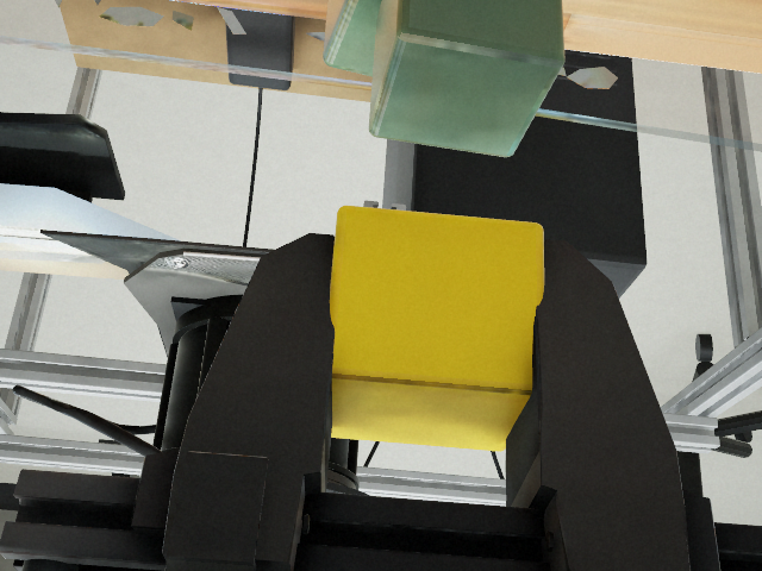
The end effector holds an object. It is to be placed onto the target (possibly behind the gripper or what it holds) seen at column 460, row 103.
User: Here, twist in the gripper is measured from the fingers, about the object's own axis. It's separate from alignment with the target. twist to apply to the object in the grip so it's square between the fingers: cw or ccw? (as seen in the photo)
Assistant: ccw
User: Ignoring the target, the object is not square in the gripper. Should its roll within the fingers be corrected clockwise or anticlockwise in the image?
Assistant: Anticlockwise
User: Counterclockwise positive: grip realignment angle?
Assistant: +1.6°
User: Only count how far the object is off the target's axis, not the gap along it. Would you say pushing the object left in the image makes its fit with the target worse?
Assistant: Yes
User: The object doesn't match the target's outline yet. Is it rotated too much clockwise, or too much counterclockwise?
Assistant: It's rotated too much counterclockwise.
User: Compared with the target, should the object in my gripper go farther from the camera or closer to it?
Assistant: It should go farther from the camera.
